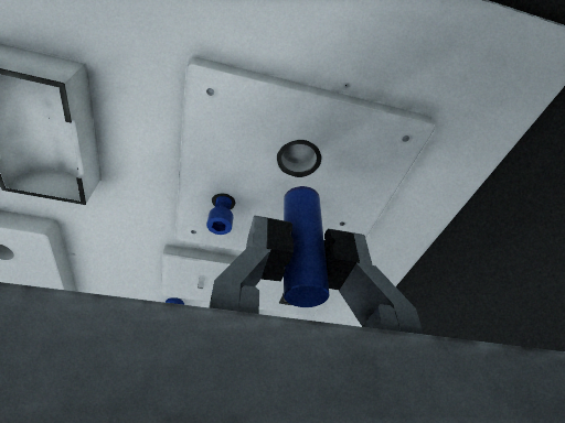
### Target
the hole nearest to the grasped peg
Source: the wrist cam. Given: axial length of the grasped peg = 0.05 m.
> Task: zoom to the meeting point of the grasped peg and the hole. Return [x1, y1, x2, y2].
[240, 50, 500, 310]
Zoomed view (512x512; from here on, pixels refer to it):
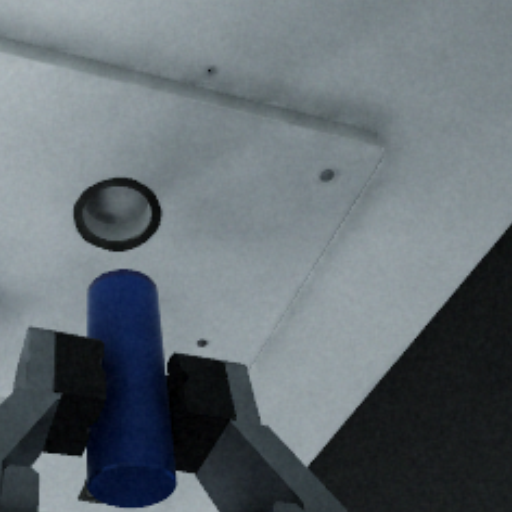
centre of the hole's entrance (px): (117, 215)
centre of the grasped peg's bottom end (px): (122, 293)
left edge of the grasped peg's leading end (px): (86, 295)
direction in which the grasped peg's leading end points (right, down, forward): [0.00, -0.73, 0.68]
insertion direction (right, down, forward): [0.01, -0.70, 0.72]
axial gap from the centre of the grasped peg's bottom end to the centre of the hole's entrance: 23.4 mm
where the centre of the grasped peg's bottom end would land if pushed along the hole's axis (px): (119, 231)
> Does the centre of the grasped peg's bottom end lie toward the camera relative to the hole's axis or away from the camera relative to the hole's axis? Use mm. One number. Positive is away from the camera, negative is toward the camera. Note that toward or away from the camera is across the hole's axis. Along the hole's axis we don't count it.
5.0
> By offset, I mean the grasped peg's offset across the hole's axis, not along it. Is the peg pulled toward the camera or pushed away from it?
pushed
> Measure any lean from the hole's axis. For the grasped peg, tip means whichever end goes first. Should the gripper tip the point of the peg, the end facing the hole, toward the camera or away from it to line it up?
Away from it
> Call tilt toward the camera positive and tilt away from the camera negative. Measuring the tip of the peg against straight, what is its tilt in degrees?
+3°
